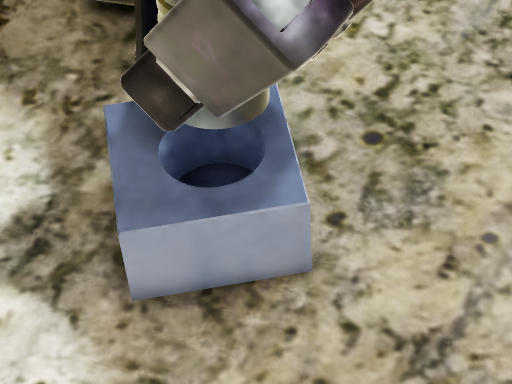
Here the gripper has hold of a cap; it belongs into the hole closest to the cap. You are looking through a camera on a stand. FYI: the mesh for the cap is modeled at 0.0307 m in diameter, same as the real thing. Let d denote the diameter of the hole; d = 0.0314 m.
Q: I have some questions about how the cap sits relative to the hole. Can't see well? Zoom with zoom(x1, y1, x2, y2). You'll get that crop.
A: zoom(60, 0, 320, 260)
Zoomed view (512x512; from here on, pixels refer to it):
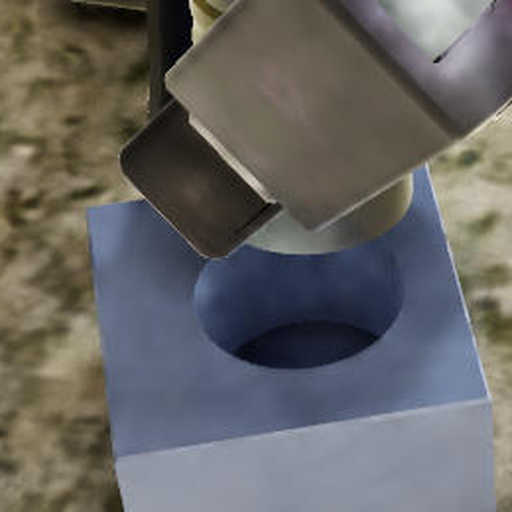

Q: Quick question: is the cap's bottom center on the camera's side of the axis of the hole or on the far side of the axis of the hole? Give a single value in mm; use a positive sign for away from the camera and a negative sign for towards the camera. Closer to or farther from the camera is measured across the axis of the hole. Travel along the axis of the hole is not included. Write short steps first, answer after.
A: Bottom at (309, 192), hole at (299, 291)
Gap along the axis ≈ 7.7 mm
Pushed straight in, it lands at (313, 230)
Its miss has a component of 59.3 px away from the camera
Scale that way ≈ 4.65 px/mm
Offset = 59.3 / 4.65 = 12.8 mm
Answer: 12.8

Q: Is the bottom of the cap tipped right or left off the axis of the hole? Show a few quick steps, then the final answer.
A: Bottom at (309, 192)
10 mm back along its center line: (306, 136)
If it were straight, that would be at (303, 142)
The difference has a component of 3.3 px right
At about 6.84 px/mm, that's 3.3 / 6.84 = 0.5 mm
Its upper end leans asin(0.5 / 10) = 3° that way, so its bottom points left
Answer: Left

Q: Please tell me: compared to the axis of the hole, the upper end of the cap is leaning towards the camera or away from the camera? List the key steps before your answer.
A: Bottom at (309, 192)
10 mm back along its center line: (306, 136)
If it were straight, that would be at (303, 142)
The difference has a component of 5.7 px away from the camera
At about 4.52 px/mm, that's 5.7 / 4.52 = 1.3 mm
Its upper end leans asin(1.3 / 10) = 7° that way, so its bottom points towards the camera
Answer: Away
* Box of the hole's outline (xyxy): [193, 218, 404, 368]
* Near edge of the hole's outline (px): (307, 368)
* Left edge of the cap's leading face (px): (206, 200)
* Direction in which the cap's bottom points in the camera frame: [0.02, 0.77, 0.64]
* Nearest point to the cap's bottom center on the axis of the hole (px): (295, 254)
